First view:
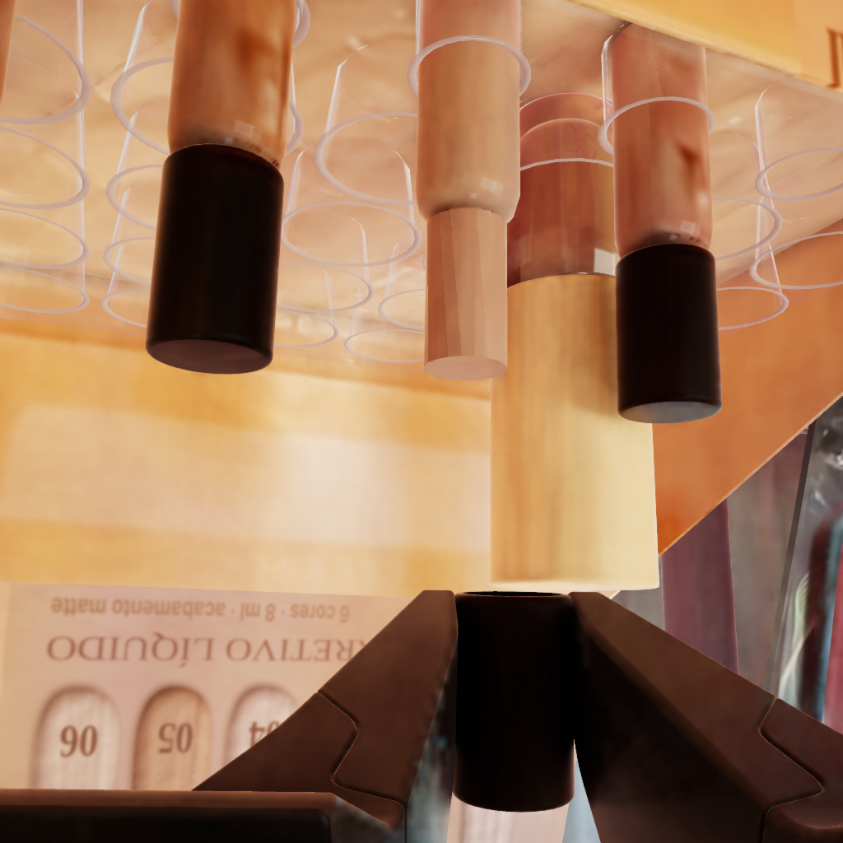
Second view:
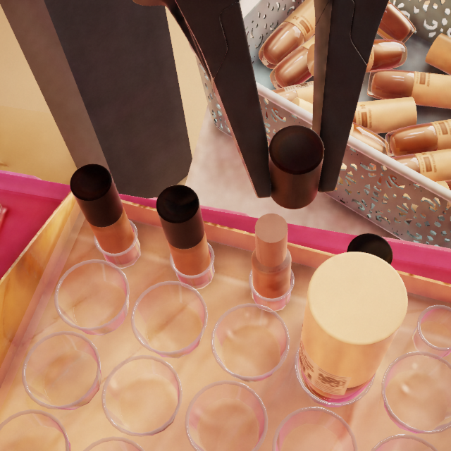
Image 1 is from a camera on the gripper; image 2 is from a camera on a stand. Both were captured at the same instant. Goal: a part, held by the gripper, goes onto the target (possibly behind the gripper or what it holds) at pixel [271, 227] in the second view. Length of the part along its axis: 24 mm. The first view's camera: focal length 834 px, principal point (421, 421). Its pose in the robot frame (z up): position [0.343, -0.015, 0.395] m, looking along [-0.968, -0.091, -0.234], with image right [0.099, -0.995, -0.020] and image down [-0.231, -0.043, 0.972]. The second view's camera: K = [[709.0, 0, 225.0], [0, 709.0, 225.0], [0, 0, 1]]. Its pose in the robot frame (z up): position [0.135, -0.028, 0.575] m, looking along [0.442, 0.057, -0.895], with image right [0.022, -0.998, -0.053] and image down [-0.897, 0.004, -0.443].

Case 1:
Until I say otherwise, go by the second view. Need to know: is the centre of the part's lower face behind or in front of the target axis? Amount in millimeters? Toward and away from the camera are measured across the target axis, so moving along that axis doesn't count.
0 mm
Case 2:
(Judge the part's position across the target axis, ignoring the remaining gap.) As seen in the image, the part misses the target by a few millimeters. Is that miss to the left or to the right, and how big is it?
To the right, 6 mm
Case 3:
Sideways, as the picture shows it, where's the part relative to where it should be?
Too far right
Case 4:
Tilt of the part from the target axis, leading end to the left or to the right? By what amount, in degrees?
Left, 1°
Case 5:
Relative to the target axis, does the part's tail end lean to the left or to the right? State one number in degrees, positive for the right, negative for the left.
1
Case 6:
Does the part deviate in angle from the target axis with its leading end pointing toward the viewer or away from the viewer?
Away
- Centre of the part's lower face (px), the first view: (512, 593)
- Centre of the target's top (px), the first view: (465, 369)
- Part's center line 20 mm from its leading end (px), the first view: (513, 761)
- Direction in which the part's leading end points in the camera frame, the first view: [0.01, -0.99, 0.16]
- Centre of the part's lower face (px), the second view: (293, 187)
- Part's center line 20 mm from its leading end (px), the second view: (296, 156)
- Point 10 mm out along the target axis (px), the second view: (271, 214)
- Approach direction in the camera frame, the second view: [0.05, 0.44, 0.90]
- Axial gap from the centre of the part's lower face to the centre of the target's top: 29 mm
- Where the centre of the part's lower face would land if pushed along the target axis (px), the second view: (290, 229)
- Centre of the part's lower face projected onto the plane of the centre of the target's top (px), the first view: (511, 372)
